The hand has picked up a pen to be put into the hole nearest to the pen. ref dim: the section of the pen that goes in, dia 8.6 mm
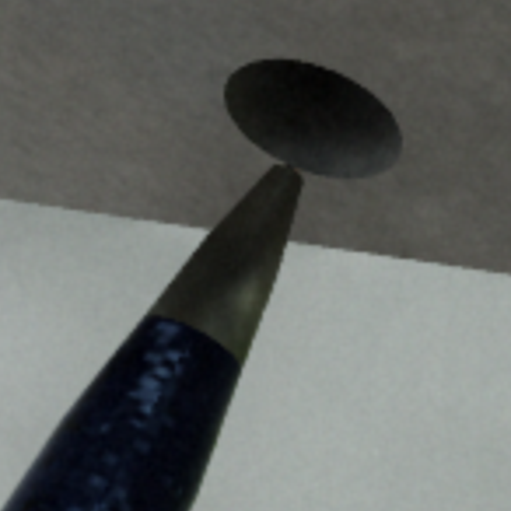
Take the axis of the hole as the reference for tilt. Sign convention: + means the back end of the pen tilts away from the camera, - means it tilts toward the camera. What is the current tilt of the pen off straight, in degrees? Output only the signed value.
+7

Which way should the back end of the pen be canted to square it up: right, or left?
It should be canted right.
